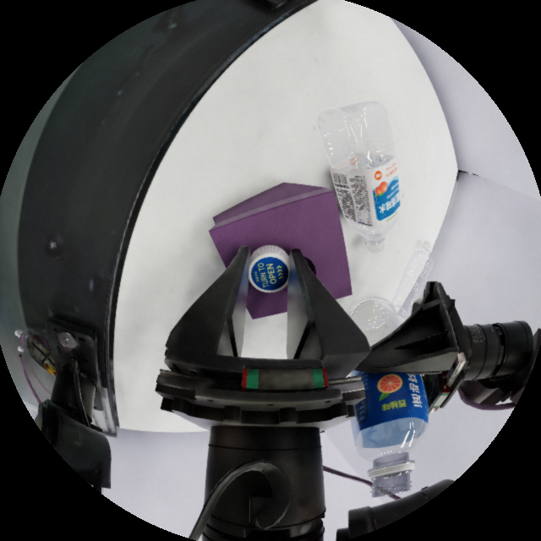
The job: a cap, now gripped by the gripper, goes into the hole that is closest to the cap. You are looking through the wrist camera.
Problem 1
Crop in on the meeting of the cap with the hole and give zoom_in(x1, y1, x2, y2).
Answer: zoom_in(160, 160, 310, 310)
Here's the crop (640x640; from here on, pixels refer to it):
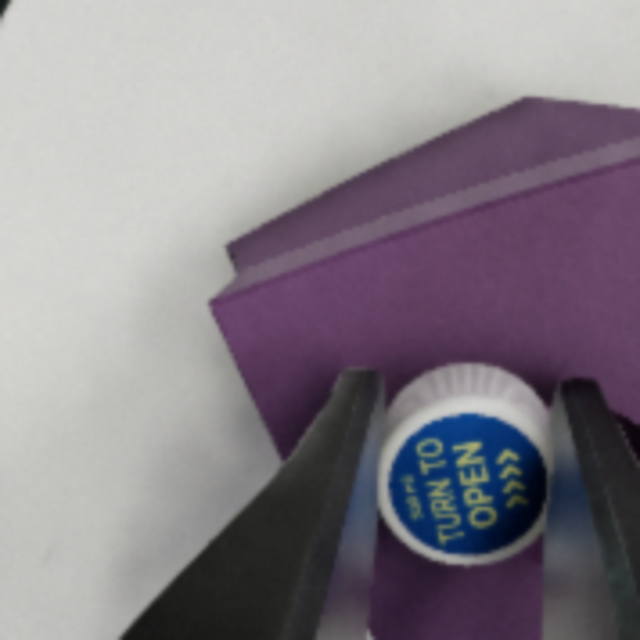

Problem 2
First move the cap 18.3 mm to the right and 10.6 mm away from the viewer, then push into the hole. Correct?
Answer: Not yet. Tilt the cap's tail end 4 deg to the left and 3 deg away from the viewer, pivoting on its leading end. Then make that move, and push it straight in.
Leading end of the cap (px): x=467, y=446
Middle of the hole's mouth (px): x=571, y=490
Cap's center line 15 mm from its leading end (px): x=468, y=485
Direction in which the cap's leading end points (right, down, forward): [-0.02, -0.43, 0.90]
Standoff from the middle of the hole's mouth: 2.7 mm
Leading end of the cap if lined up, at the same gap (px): x=572, y=497
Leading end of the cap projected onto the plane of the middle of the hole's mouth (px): x=467, y=439
